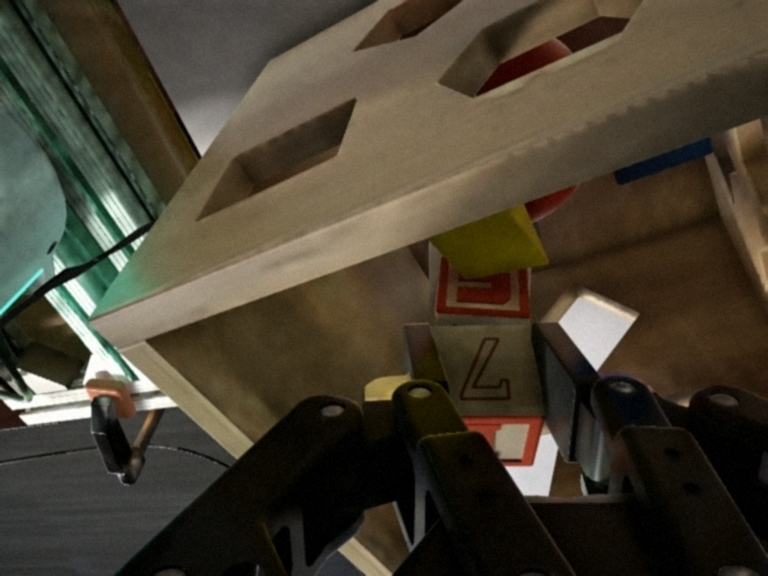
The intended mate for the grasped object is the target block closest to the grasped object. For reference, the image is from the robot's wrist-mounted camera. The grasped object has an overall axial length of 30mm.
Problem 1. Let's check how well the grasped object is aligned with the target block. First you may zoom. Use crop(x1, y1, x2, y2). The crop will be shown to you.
crop(320, 150, 630, 460)
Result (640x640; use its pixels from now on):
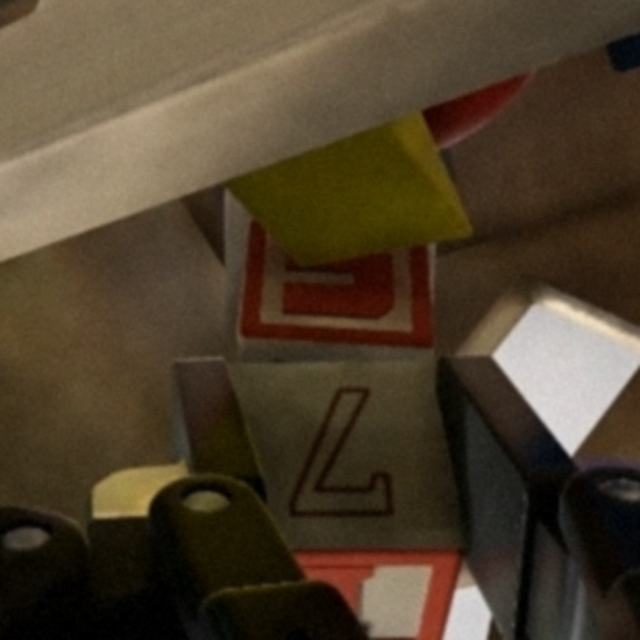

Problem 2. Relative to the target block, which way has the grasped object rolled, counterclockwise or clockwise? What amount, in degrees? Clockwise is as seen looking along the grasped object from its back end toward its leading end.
1° counterclockwise

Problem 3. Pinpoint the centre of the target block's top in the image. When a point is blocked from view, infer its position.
(329, 409)

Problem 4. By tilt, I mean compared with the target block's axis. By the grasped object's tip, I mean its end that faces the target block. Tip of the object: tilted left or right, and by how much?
Left by 5°

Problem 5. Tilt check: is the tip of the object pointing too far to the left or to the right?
left

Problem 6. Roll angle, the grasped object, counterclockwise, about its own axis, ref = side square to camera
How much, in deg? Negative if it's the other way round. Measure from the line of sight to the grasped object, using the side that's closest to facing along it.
-5

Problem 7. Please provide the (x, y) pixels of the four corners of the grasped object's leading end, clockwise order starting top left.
(221, 359), (439, 356), (418, 473), (225, 474)

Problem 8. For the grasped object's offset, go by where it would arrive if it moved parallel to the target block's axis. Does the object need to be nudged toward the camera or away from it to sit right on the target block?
Away from it

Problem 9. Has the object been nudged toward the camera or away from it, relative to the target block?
Toward it

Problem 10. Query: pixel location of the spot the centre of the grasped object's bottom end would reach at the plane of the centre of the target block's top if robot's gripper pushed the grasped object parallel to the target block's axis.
(327, 365)

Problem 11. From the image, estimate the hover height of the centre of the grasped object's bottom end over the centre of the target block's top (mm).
11

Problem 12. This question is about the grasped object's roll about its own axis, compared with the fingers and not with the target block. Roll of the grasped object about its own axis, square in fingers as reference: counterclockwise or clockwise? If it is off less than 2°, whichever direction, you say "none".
Counterclockwise

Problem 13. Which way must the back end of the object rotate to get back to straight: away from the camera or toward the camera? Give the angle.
Toward the camera, 9°

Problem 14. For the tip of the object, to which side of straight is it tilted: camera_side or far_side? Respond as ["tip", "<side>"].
["tip", "camera_side"]

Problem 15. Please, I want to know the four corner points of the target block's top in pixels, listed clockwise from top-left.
(236, 335), (436, 346), (416, 479), (235, 465)

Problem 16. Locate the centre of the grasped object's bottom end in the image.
(325, 419)
